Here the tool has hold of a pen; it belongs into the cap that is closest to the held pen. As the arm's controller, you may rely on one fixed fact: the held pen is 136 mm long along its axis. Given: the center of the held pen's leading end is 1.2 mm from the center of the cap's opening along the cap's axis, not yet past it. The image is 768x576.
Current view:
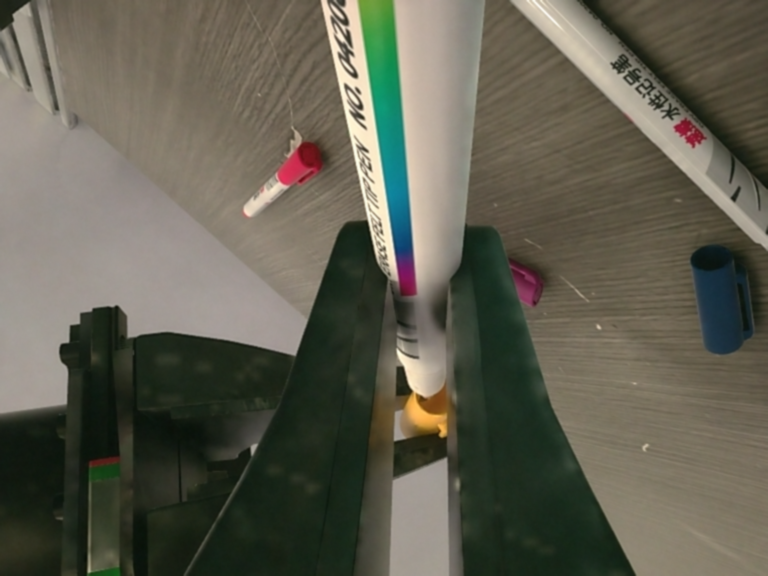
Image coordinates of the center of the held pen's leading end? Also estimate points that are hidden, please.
[427, 394]
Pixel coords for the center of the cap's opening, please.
[436, 394]
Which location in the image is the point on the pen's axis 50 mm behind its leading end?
[423, 321]
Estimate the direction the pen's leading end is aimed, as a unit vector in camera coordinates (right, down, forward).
[0.08, 0.40, 0.91]
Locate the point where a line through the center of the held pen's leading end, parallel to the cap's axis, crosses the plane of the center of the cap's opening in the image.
[426, 395]
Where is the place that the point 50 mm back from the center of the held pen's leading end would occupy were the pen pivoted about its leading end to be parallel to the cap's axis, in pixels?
[464, 325]
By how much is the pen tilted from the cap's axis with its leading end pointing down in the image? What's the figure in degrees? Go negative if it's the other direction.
1
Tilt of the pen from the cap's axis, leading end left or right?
right
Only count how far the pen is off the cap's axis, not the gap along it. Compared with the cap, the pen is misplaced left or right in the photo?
Left
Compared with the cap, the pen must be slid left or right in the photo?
Right
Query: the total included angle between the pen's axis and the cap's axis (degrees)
7 degrees
